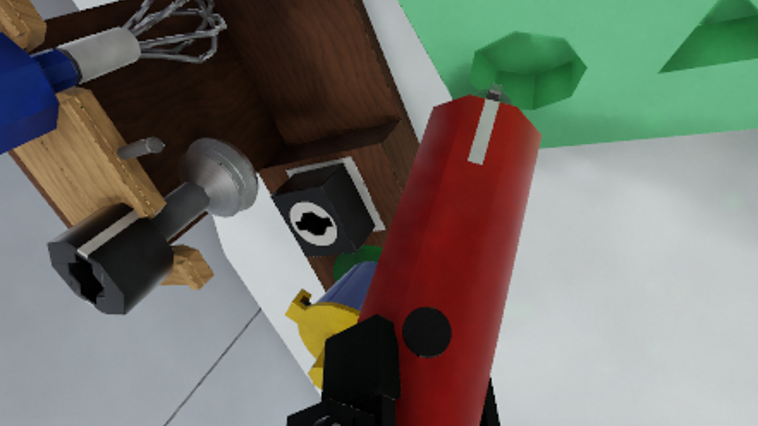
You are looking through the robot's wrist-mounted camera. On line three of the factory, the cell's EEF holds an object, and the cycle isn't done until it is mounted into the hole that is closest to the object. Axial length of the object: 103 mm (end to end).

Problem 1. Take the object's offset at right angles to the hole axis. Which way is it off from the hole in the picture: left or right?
Left
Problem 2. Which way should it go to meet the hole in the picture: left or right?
Right
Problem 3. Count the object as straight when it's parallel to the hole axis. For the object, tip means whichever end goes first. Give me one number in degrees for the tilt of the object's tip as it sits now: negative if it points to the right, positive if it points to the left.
-7°
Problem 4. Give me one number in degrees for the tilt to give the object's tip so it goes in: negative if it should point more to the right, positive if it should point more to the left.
+7°
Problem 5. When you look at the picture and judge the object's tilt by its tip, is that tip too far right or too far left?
The tip is too far right.
